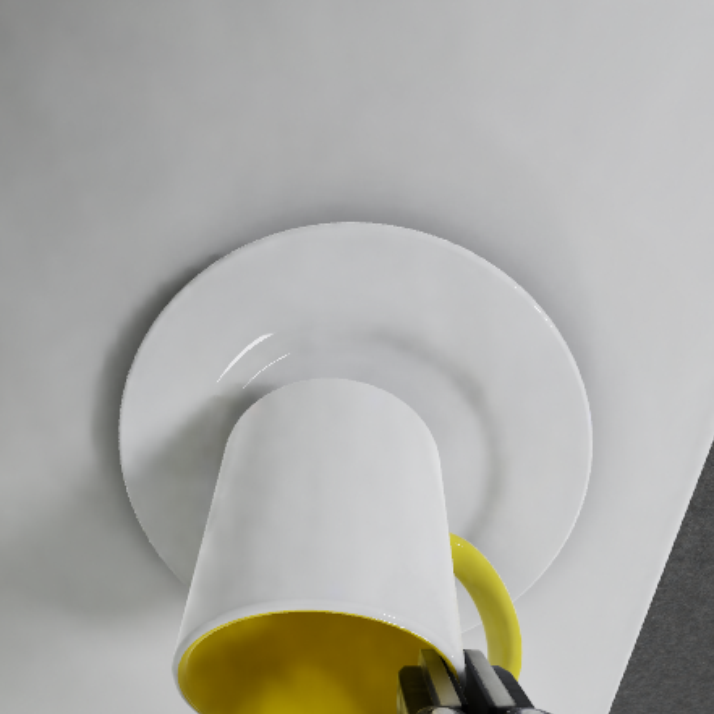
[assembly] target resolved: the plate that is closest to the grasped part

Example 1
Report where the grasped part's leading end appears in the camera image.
(331, 475)
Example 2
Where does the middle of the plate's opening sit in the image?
(346, 498)
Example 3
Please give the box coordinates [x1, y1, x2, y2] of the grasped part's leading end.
[226, 375, 437, 548]
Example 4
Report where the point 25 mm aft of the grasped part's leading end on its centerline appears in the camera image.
(328, 520)
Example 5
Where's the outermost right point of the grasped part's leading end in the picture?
(435, 486)
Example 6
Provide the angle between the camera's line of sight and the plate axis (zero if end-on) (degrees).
31.6
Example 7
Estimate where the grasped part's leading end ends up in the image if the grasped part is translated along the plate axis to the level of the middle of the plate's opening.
(333, 466)
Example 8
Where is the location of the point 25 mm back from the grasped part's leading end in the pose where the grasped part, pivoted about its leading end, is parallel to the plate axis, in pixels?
(325, 510)
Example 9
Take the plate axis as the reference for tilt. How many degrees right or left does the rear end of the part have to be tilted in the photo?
3.7° left.
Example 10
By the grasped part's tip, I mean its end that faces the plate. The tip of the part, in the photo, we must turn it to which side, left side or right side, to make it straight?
right
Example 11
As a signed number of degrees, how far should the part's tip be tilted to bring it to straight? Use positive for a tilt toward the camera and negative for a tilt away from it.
-9.2°
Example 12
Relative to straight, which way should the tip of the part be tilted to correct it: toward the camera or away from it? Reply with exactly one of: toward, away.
away
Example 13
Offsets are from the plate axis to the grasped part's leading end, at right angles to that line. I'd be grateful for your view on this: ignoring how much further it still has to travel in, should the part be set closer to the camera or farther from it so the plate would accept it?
farther
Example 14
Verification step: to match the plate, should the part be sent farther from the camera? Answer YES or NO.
YES
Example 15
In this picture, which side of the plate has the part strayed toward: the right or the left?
It has strayed toward the left.
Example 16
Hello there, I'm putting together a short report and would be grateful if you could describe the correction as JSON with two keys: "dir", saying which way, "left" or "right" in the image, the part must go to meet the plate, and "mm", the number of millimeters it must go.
{"dir": "right", "mm": 7.4}
